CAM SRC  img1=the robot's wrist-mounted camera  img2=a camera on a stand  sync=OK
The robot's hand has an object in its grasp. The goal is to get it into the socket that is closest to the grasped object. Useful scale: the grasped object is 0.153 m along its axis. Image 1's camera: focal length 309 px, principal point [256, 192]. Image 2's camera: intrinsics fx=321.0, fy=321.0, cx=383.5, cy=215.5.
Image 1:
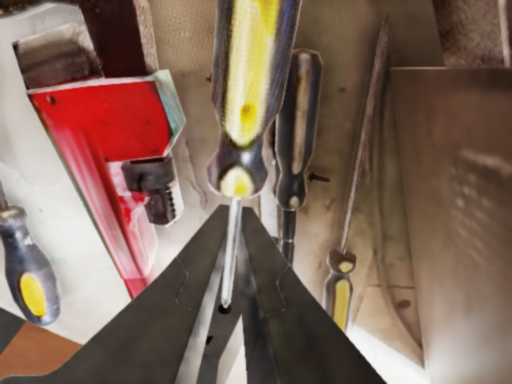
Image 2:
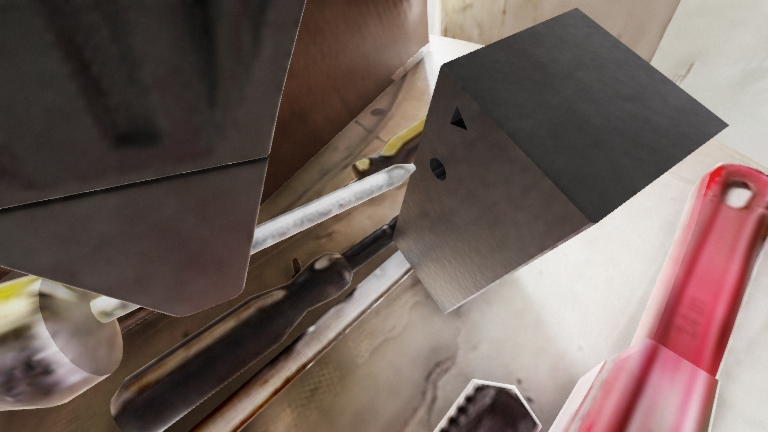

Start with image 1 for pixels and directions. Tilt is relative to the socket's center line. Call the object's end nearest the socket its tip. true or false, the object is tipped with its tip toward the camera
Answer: false
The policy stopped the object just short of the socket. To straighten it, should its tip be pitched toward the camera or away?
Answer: Its tip should be pitched toward the camera.
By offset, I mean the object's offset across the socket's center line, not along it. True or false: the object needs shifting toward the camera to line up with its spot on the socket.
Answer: False
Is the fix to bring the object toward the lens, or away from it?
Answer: Away from the lens, 5 mm.
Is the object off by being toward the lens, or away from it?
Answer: Toward the lens, 5 mm.
